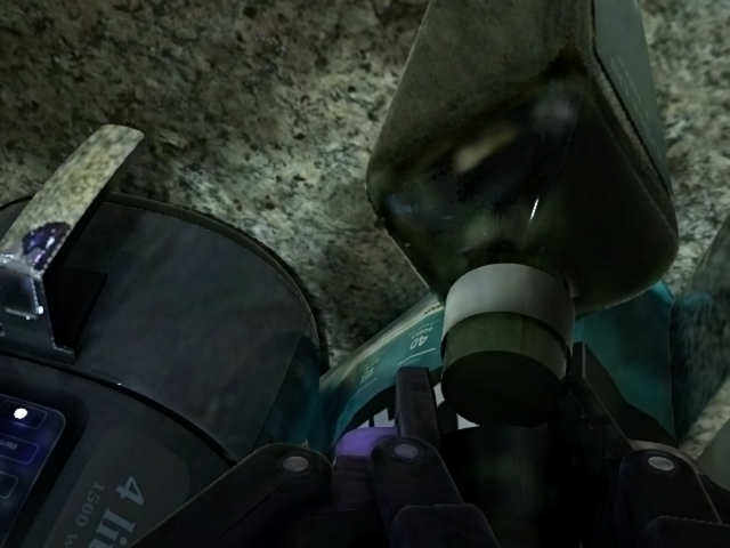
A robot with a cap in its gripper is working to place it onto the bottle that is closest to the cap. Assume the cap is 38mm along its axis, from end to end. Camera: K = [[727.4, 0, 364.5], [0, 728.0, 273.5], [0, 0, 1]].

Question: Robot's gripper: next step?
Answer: Swing the cap's back end 8 deg left and 14 deg to the near side, pivoting on its leading end. Move the cap 2 mm to the near side. Then slide it straight on.
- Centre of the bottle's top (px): (501, 392)
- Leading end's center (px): (495, 455)
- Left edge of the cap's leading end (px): (422, 454)
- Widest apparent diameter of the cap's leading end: 148 px
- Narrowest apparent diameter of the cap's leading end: 55 px
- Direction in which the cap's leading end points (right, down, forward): [0.05, -0.81, 0.58]
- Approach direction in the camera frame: [0.21, -0.65, 0.73]
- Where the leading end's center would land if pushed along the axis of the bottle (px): (501, 399)
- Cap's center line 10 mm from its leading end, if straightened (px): (491, 496)
